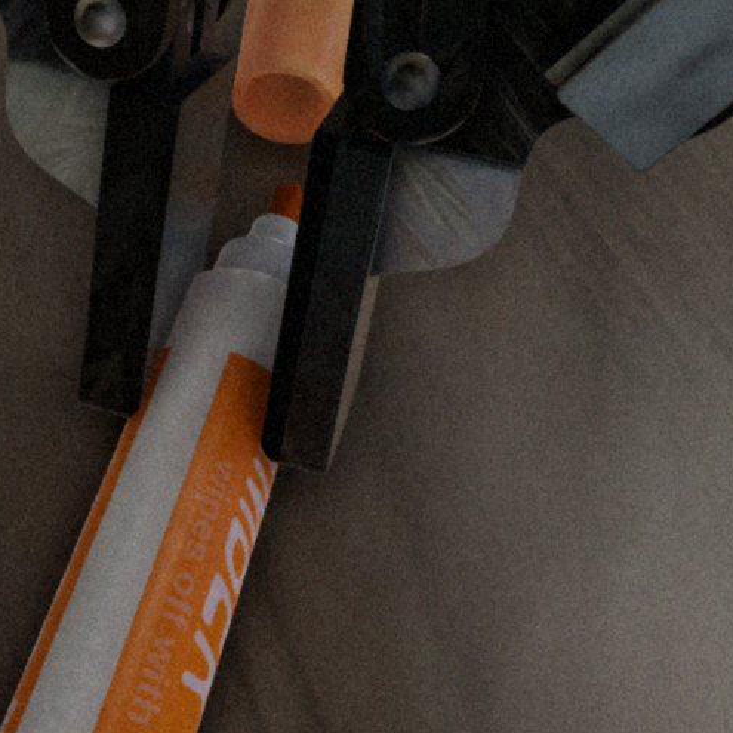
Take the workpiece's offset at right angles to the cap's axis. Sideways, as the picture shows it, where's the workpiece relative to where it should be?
Too far right
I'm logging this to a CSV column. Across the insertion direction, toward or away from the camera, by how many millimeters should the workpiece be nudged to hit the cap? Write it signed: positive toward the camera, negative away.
-2.7
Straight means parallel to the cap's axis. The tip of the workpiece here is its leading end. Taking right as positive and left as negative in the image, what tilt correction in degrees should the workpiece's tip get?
-5°
